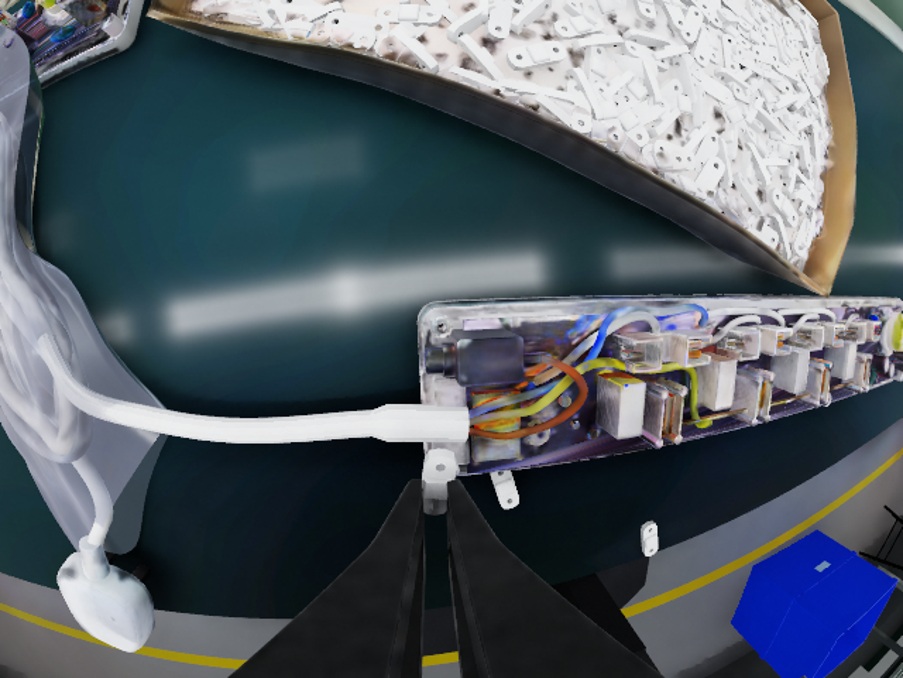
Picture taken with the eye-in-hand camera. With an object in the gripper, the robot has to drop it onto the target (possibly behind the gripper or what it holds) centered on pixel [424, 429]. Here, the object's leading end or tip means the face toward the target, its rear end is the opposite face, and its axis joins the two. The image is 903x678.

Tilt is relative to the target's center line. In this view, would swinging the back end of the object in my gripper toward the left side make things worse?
Yes
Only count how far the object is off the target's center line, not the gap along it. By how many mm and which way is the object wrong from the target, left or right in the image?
1 mm right
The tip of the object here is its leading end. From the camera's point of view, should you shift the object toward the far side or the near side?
The near side
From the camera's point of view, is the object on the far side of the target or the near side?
The far side
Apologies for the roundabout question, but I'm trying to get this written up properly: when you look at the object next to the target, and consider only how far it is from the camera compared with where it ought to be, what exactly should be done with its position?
Move it closer to the camera
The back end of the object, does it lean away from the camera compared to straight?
Yes
